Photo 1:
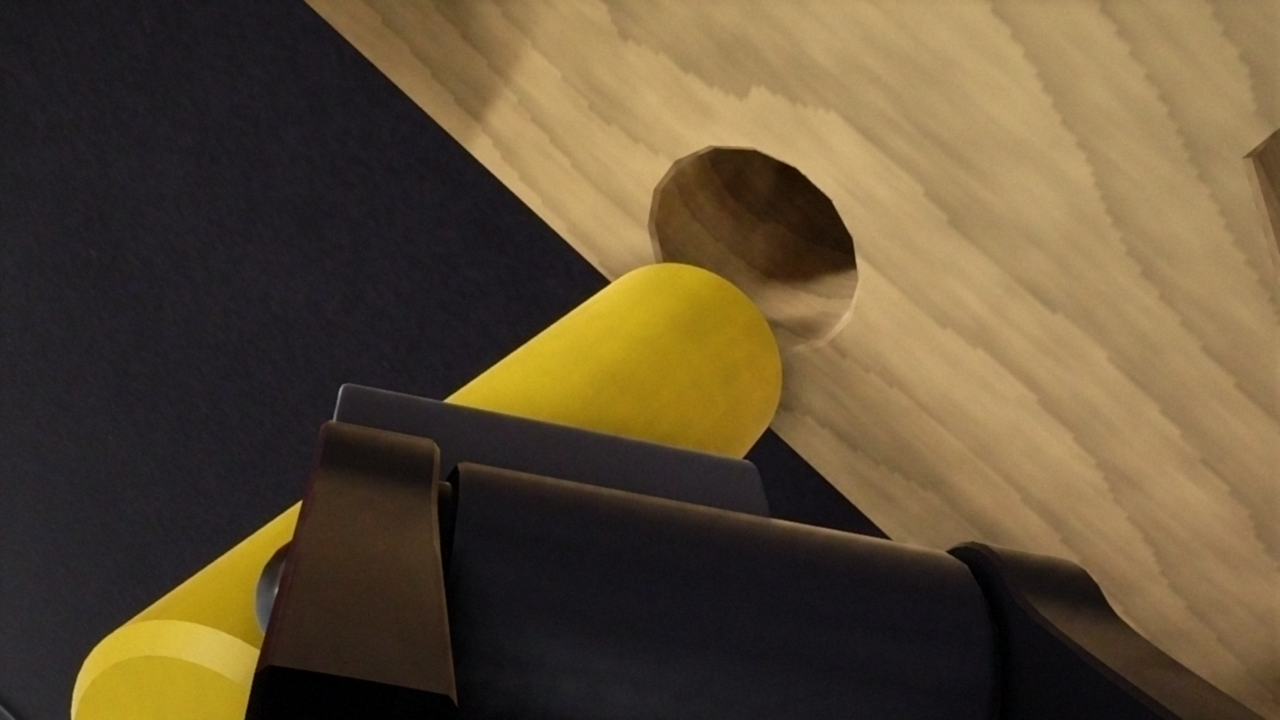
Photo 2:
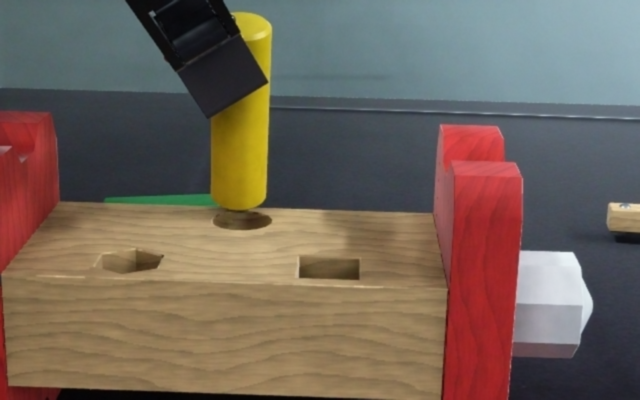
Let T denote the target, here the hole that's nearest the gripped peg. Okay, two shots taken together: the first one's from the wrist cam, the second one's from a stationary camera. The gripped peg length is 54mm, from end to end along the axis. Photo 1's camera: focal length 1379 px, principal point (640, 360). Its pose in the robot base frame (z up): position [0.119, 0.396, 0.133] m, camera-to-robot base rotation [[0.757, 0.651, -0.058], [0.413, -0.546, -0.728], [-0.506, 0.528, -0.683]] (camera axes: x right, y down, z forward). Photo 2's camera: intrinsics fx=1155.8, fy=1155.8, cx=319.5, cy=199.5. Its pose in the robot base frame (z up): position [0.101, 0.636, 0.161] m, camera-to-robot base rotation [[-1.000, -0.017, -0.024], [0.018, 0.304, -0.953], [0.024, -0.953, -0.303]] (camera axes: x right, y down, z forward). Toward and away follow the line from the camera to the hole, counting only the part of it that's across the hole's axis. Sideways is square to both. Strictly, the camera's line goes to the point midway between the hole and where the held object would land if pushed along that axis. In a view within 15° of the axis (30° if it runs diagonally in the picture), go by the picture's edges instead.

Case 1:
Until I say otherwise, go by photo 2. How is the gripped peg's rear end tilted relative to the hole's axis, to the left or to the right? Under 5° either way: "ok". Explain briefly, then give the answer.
Leading end at (238, 196)
50 mm back along its center line: (241, 37)
If it were straight, that would be at (238, 20)
The difference has a component of 2.6 px to the right
At about 3.78 px/mm, that's 2.6 / 3.78 = 0.7 mm
Its rear end leans asin(0.7 / 50) = 1° that way, so its leading end points to the left
Answer: ok
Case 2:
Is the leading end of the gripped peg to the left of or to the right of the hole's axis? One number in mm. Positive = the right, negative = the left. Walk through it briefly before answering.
Leading end at (238, 196), hole at (241, 220)
Gap along the axis ≈ 4.2 mm
Pushed straight in, it lands at (238, 210)
Its miss has a component of 3.2 px to the left
Scale that way ≈ 3.56 px/mm
Offset = 3.2 / 3.56 = 0.9 mm
Answer: -0.9
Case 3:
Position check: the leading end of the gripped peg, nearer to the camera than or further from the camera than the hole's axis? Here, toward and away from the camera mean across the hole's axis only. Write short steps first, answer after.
Photo 2: leading end at (238, 196), hole at (241, 220)
Photo 1: leading end at (684, 361), hole at (751, 253)
Let g be the gap along the axis, d the offset away from photo 2's camera, and s the offset to the right in photo 2
s ≈ -0.9 mm
In photo 2 it looks 6.7 mm out along the axis: 0.95 g + 0.32 d = 6.7
In photo 1 it looks 9.1 mm out along the axis: 0.65 g + 0.75 d + 0.09 s = 9.1
Solving: g = 4.1 mm, d = 8.7 mm
Answer: Further
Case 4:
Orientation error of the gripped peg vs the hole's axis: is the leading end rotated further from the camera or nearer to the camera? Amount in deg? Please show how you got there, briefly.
If it were straight, the gripped peg would be seen about 72° from end-on
It's seen about 56° from end-on
Its rear end leans 72 - 56 = 16° nearer to the camera, so its leading end points further from the camera
Answer: Further, 16°
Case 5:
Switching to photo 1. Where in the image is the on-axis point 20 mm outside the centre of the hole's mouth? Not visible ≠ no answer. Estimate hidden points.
(605, 407)
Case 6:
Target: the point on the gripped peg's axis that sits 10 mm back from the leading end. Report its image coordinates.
(632, 410)
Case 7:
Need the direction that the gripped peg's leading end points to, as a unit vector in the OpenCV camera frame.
[0.38, -0.33, 0.86]
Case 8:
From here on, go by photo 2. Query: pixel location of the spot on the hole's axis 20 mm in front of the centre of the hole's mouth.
(241, 151)
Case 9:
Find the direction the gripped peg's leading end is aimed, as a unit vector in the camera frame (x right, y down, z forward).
[-0.06, 0.82, 0.56]
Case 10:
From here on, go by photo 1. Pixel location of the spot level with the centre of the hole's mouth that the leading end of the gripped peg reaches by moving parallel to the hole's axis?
(711, 332)
